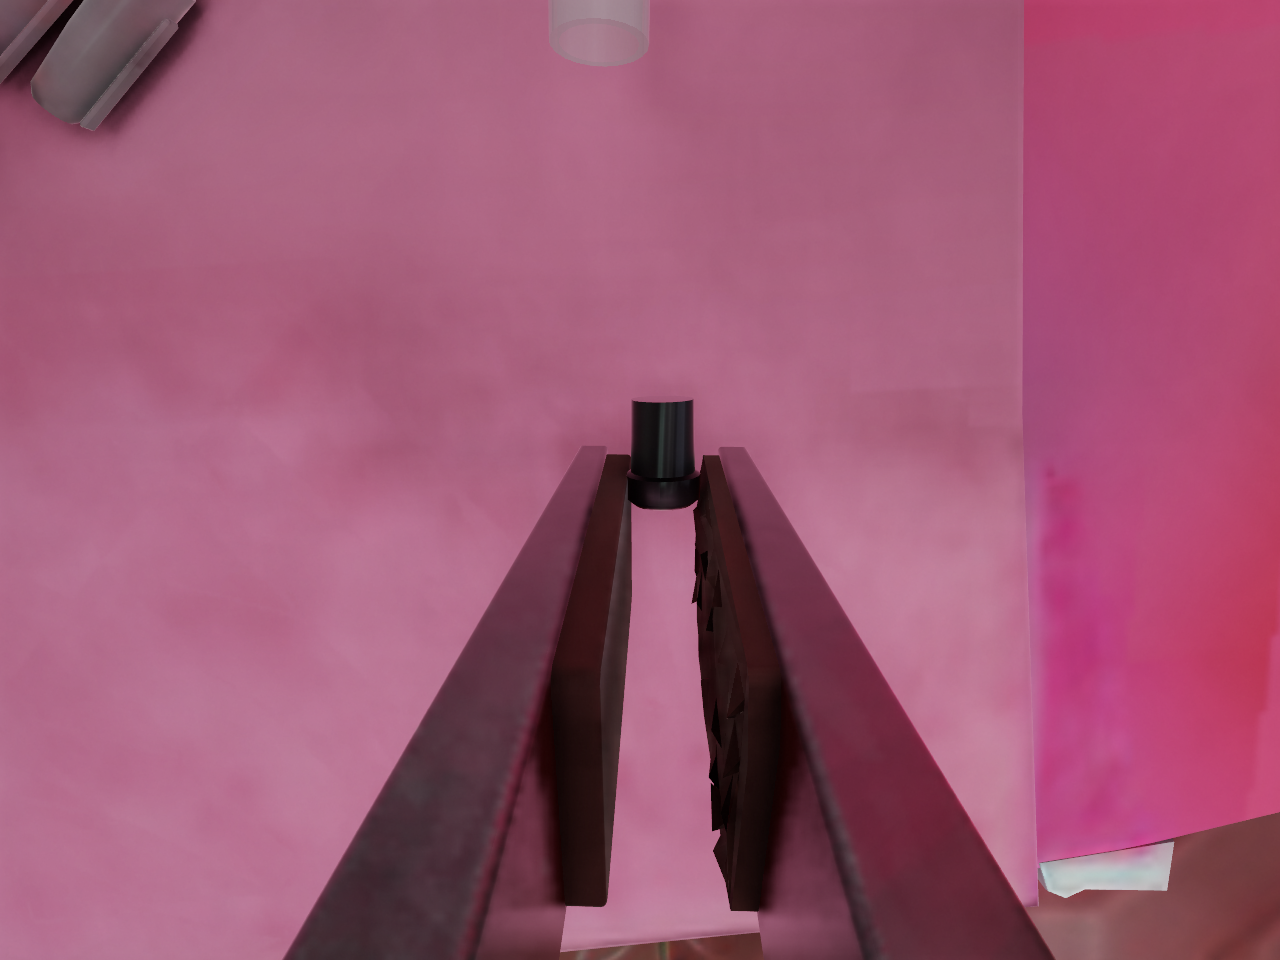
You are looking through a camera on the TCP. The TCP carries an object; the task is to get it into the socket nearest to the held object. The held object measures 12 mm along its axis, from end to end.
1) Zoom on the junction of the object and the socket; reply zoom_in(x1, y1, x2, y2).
zoom_in(240, 0, 980, 740)
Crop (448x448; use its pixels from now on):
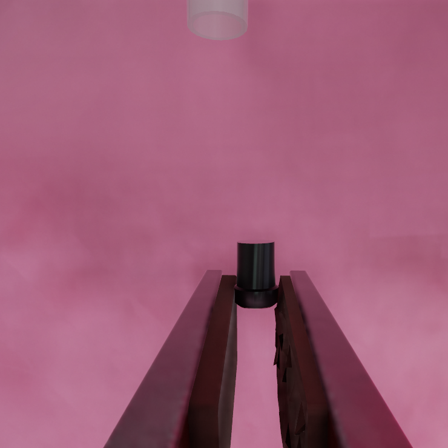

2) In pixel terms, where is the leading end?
[255, 241]

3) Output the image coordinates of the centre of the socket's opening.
[217, 26]

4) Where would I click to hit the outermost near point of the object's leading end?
[256, 243]

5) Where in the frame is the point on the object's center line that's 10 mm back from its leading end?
[255, 294]

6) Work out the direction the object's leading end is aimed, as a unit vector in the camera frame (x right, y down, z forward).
[-0.02, -0.97, -0.24]

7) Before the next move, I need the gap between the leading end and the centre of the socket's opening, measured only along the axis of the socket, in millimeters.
33.9 mm

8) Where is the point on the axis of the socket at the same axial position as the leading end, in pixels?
[216, 241]

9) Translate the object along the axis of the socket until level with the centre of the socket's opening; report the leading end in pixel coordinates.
[261, 33]

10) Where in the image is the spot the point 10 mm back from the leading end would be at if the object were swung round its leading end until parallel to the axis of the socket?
[254, 294]

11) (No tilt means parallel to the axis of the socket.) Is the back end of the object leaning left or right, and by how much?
Right, 2°

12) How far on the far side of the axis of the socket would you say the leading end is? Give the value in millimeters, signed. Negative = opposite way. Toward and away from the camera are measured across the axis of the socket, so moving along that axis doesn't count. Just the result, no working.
1.9
